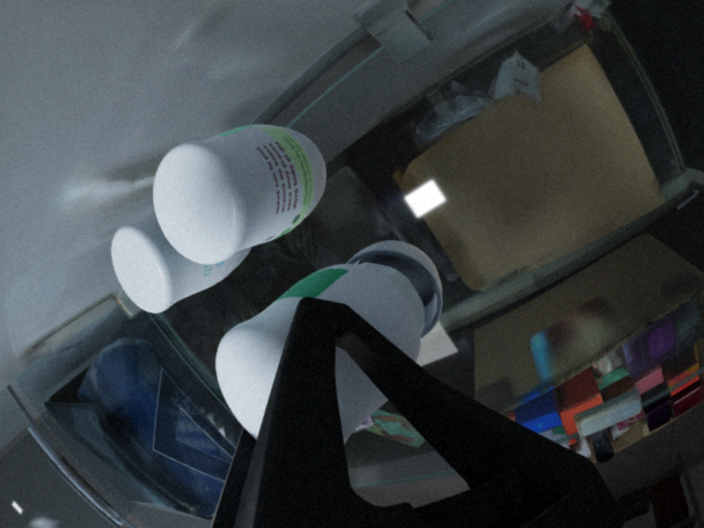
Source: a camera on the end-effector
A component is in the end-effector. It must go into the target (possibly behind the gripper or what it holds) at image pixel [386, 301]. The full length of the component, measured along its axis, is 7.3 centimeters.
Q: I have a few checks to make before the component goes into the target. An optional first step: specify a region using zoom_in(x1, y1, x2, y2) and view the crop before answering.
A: zoom_in(300, 160, 520, 380)
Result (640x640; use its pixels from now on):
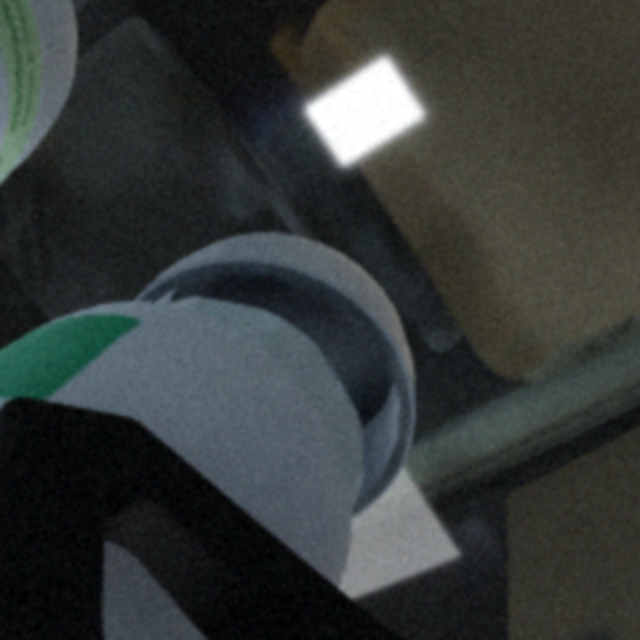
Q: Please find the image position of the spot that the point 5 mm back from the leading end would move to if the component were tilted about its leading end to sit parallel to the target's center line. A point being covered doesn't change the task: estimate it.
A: (212, 458)
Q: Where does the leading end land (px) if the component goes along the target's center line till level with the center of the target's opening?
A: (239, 401)
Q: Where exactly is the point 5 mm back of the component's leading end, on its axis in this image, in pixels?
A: (206, 453)
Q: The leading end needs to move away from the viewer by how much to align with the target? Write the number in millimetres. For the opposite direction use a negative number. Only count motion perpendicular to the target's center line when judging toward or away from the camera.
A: +0.4
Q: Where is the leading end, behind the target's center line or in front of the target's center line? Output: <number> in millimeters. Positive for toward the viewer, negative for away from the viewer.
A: +0.4
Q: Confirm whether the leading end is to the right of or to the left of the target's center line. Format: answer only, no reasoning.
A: left
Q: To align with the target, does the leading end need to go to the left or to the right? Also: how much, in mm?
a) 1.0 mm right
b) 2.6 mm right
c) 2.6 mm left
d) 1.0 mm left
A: b
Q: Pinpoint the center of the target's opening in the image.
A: (252, 409)
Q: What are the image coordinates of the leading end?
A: (220, 441)
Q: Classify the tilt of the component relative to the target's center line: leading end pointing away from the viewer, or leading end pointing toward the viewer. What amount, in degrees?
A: 4° away
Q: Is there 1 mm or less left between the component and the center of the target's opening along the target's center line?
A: no
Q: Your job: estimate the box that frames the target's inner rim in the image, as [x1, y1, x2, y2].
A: [114, 273, 398, 528]
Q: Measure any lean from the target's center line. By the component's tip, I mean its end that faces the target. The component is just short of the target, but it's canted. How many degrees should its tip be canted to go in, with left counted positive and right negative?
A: +12°
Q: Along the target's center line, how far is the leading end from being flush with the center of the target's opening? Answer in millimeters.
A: 13.0 mm
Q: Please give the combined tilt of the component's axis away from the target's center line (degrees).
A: 13
